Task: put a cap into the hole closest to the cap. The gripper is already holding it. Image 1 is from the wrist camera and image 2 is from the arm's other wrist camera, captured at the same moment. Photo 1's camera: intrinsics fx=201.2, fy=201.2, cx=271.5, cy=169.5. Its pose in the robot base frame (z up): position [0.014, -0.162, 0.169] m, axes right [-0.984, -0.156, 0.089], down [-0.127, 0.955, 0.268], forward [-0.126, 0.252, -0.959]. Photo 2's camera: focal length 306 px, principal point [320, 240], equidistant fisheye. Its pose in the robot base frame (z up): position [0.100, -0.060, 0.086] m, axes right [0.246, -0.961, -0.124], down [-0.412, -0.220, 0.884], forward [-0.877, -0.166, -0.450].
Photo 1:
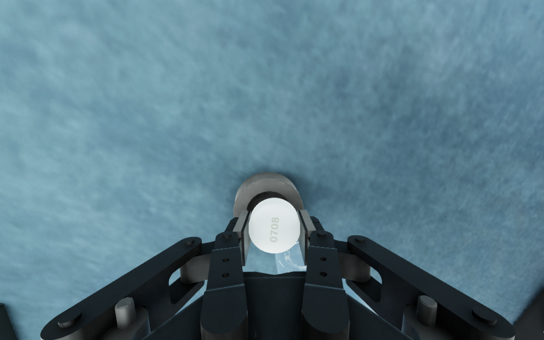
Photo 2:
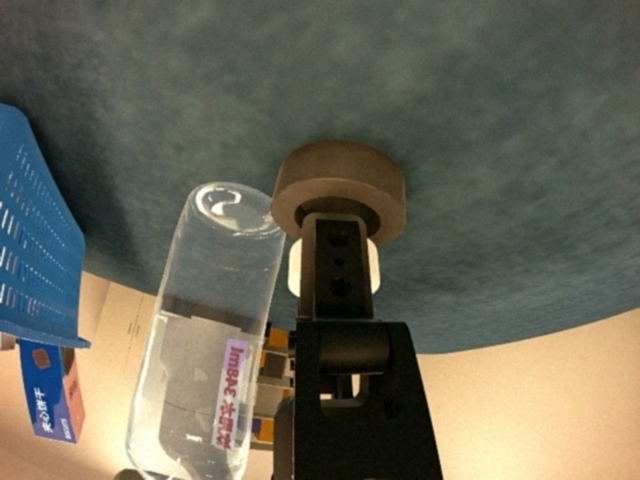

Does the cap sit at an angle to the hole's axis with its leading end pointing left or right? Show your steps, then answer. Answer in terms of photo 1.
Leading end at [274, 220]
10 mm back along its center line: [274, 225]
If it were straight, that would be at [275, 227]
The difference has a component of 1.0 px left
At about 1.41 px/mm, that's 1.0 / 1.41 = 0.7 mm
Its back end leans asin(0.7 / 10) = 4° that way, so its leading end points right
Answer: right
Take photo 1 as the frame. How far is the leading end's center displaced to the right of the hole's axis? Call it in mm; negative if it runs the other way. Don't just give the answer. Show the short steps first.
Leading end at [274, 220], hole at [268, 212]
Gap along the axis ≈ 13.0 mm
Pushed straight in, it lands at [272, 212]
Its miss has a component of 3.7 px right
Scale that way ≈ 1.22 px/mm
Offset = 3.7 / 1.22 = 3.0 mm
Answer: +3.0
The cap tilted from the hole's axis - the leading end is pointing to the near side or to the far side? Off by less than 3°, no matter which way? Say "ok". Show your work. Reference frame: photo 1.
If it were straight, the cap would be seen about 30° from end-on
It's seen about 23° from end-on
Its back end leans 30 - 23 = 7° to the near side, so its leading end points to the far side
Answer: far side
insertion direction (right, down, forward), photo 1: [-0.09, -0.27, 0.96]
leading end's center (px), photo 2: [333, 252]
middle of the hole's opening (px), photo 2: [337, 221]
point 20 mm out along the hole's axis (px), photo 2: [332, 265]
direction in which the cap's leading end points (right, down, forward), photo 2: [0.00, -0.85, 0.52]
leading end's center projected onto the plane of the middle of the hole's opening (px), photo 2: [336, 225]
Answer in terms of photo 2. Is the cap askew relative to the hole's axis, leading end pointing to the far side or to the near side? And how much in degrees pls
5° to the far side
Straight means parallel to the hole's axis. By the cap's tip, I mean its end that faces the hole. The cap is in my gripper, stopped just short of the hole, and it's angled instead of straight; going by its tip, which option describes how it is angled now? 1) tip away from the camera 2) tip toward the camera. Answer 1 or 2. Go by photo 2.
1
